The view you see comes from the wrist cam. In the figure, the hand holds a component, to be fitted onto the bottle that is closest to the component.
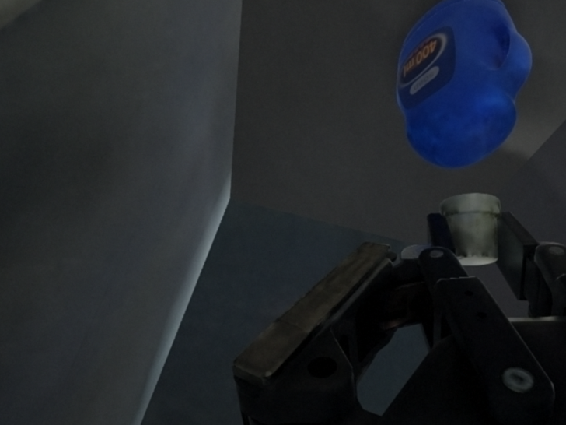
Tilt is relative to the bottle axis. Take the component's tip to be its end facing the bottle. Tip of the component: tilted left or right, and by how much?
Right by 3°
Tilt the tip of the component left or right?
Left
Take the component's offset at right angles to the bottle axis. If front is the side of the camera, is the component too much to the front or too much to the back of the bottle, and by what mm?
Too much to the back, 4.8 mm.
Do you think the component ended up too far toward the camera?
No
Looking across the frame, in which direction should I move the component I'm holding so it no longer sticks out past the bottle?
To the right.
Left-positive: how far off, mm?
2.3 mm
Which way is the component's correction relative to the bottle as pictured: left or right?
Right
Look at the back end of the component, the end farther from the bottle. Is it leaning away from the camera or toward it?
Away
